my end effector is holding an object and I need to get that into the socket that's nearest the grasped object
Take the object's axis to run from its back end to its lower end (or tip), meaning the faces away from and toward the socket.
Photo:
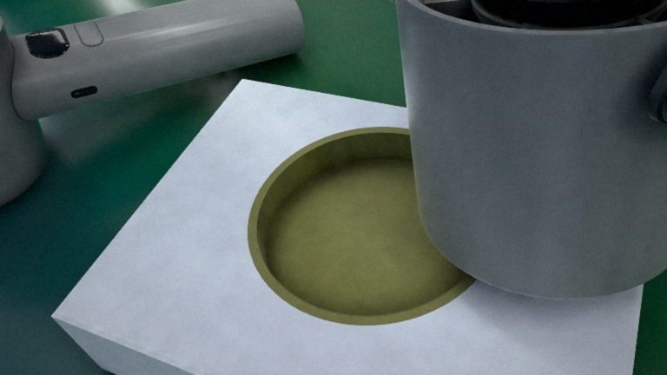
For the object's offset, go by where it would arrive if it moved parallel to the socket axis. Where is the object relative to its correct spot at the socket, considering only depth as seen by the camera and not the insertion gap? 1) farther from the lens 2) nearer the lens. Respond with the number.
2

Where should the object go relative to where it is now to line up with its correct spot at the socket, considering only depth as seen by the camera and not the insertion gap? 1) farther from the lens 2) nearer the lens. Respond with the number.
1

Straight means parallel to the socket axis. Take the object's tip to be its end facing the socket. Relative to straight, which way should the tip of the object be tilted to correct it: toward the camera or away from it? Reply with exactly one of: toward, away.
away

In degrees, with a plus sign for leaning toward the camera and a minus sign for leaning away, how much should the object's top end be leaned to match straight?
+8.2°

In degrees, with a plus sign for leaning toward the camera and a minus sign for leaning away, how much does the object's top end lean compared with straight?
-8.2°

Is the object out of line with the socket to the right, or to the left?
right

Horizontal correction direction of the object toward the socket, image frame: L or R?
L

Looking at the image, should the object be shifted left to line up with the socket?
Yes

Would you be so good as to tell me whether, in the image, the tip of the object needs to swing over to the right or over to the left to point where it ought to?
It needs to swing 2.2° over to the left.

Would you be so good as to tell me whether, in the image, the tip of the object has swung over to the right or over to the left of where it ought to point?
It has swung 2.2° over to the right.

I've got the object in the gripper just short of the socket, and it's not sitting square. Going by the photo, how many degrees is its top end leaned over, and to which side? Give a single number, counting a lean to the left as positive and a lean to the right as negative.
2.2°
